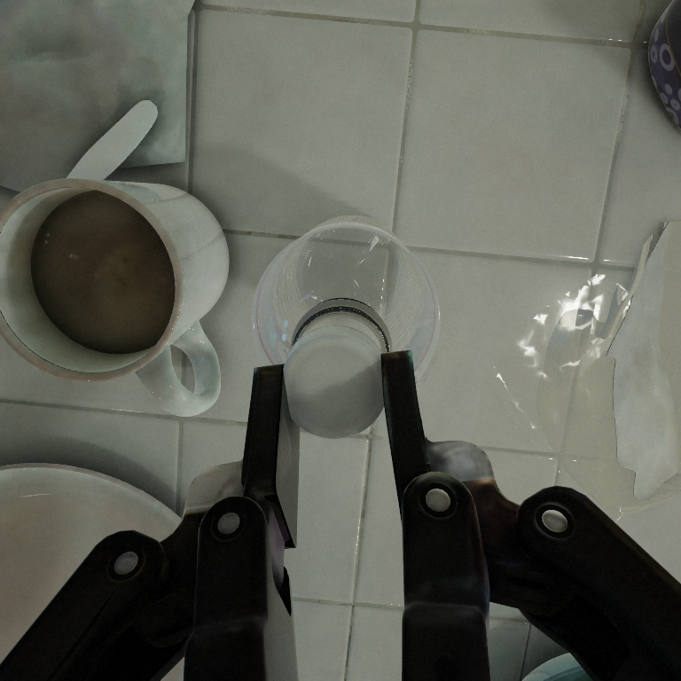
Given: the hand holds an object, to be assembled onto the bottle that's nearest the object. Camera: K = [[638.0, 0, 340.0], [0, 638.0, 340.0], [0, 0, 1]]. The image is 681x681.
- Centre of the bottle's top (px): (340, 359)
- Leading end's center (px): (335, 375)
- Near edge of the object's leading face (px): (342, 324)
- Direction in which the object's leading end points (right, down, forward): [0.03, -0.19, 0.98]
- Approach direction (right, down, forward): [0.03, -0.22, 0.97]

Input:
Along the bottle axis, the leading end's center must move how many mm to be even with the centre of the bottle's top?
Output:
Hard to tell when looking along the axis: roughly 0 to 15 mm. A look from the side would settle it.
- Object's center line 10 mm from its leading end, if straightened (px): (334, 386)
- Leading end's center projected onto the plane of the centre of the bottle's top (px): (336, 370)

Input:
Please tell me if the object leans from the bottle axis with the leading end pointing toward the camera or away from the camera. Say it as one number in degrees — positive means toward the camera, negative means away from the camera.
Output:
-2

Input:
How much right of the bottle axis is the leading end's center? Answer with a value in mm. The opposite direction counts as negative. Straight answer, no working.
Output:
-1

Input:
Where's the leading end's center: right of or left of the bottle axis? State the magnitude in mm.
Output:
Left, 1 mm

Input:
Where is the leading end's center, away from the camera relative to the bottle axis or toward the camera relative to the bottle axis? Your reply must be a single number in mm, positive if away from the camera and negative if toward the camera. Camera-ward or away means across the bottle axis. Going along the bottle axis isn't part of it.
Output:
3

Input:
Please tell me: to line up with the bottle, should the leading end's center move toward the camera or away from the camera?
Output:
Toward
